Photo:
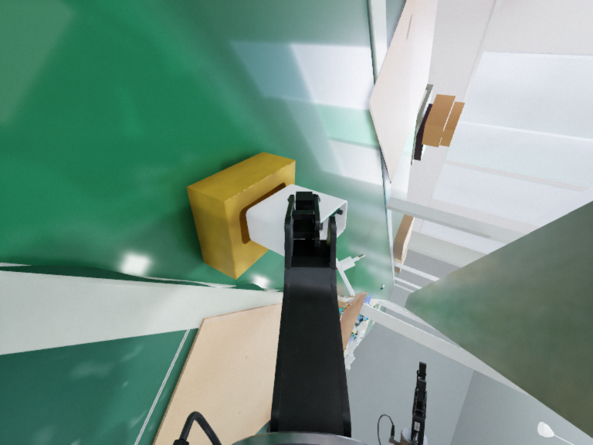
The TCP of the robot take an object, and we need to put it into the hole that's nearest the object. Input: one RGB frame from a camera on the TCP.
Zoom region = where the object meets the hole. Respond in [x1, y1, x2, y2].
[190, 130, 350, 290]
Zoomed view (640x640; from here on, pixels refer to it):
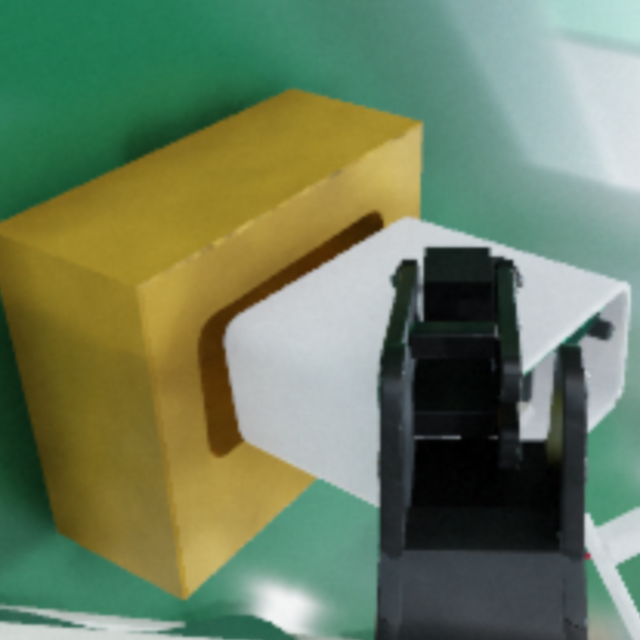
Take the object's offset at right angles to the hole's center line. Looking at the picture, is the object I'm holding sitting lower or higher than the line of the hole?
higher
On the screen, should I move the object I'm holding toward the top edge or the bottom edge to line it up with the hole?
bottom
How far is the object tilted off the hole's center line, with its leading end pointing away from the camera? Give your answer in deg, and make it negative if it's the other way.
7
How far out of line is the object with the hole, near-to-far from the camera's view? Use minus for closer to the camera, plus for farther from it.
+2.1 mm
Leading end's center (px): (329, 323)
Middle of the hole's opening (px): (302, 328)
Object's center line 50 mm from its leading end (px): (525, 399)
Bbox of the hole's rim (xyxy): [194, 203, 383, 467]
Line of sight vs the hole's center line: 58°
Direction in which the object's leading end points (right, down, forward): [-0.79, -0.31, 0.52]
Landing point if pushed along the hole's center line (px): (311, 316)
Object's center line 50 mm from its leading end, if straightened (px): (538, 399)
